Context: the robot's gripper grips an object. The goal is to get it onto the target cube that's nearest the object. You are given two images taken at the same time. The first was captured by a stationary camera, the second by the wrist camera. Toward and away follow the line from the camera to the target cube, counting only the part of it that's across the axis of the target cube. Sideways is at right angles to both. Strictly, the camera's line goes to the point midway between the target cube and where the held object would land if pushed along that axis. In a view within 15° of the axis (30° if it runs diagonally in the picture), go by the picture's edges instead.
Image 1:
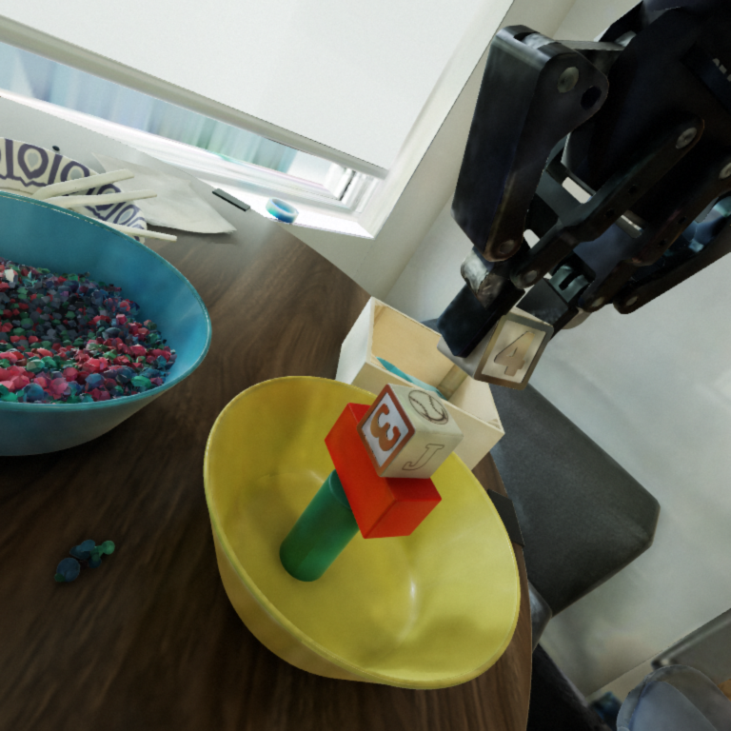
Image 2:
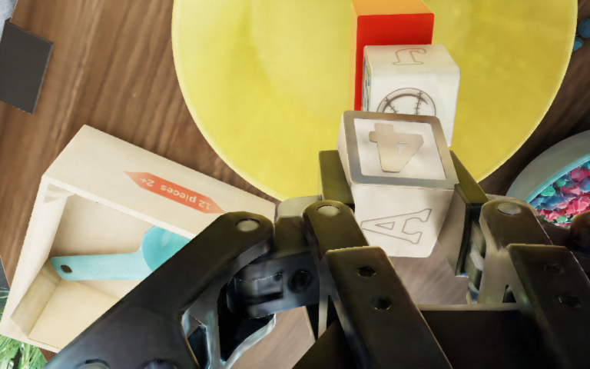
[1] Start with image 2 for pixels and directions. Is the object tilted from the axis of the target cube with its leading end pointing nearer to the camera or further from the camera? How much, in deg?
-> Nearer, 14°

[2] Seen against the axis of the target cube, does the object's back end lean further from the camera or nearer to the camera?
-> Further

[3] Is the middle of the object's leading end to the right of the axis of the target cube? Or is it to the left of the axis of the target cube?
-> Left

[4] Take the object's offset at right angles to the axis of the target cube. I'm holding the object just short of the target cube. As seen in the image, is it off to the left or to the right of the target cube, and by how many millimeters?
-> To the left, 13.6 mm

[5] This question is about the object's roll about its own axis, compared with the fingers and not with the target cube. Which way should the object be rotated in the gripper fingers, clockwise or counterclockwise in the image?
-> Counterclockwise

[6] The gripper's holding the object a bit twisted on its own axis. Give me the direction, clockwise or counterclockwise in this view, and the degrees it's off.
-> Clockwise, 5°

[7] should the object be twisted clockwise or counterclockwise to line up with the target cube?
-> counterclockwise

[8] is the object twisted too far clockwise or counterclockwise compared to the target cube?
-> clockwise

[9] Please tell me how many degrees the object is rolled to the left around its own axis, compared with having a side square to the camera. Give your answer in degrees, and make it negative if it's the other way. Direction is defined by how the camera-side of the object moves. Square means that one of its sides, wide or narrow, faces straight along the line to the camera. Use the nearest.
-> -20

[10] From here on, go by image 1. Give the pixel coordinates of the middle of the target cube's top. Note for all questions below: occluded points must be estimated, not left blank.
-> [426, 408]

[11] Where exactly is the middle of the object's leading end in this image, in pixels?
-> [477, 370]

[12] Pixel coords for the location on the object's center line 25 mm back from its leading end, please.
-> [503, 318]

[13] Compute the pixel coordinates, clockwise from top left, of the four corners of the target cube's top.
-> [387, 381], [435, 390], [466, 436], [415, 431]

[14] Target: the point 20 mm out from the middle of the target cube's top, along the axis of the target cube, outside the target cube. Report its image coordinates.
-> [452, 376]

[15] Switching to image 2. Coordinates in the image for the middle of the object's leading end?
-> [380, 149]

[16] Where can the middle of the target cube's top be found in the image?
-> [412, 111]

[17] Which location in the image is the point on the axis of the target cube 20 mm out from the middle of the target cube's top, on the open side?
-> [422, 137]

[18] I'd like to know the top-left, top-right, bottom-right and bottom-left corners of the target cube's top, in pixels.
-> [370, 72], [462, 70], [451, 148], [367, 149]

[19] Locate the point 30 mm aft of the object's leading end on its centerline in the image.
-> [394, 222]

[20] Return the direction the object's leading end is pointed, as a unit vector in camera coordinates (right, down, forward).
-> [-0.02, -0.71, 0.70]

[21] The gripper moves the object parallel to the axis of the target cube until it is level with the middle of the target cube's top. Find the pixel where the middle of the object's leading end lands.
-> [373, 117]

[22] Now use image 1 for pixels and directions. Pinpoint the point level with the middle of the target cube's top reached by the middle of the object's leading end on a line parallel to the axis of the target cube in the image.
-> [445, 409]

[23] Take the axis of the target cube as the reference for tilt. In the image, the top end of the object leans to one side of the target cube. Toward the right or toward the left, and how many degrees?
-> Toward the left, 13°

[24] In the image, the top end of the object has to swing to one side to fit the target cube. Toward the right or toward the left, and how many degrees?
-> Toward the right, 13°
